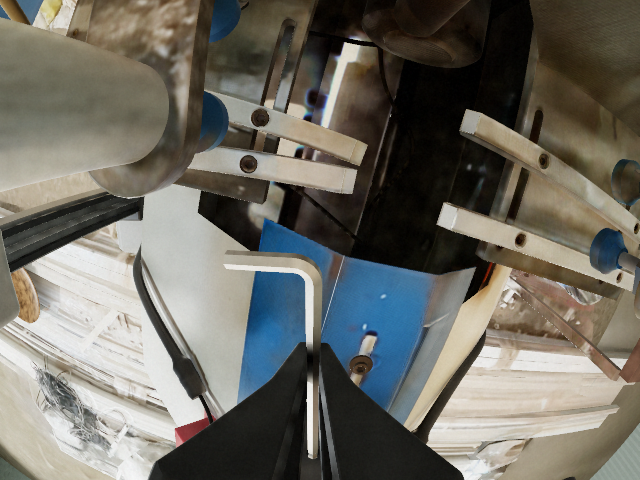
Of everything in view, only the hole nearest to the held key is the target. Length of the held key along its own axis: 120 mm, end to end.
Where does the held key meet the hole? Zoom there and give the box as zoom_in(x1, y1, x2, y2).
zoom_in(250, 380, 350, 480)
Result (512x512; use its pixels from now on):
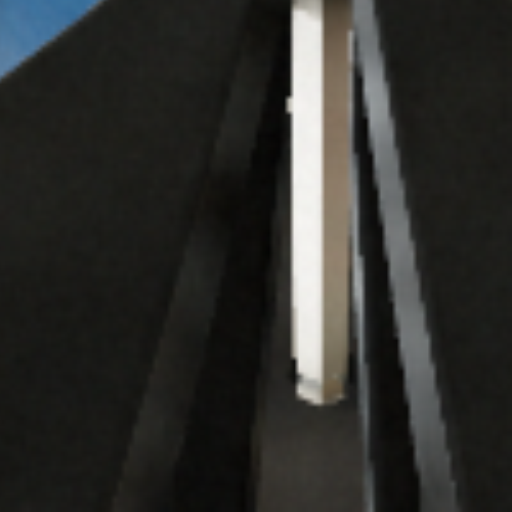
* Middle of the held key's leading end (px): (322, 390)
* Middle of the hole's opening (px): (321, 367)
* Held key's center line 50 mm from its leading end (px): (322, 129)
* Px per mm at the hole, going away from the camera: 7.3
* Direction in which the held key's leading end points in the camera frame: [-0.02, 0.90, 0.43]
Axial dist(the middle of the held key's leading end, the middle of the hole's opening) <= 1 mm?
Yes
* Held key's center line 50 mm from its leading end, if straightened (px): (326, 63)
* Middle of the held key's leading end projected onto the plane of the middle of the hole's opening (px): (322, 393)
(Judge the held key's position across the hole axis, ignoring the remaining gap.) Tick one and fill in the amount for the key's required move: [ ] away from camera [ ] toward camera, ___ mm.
Away from camera, 3.4 mm
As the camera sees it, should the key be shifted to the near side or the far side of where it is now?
the far side
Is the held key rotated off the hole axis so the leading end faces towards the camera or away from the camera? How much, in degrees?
Away, 9 degrees
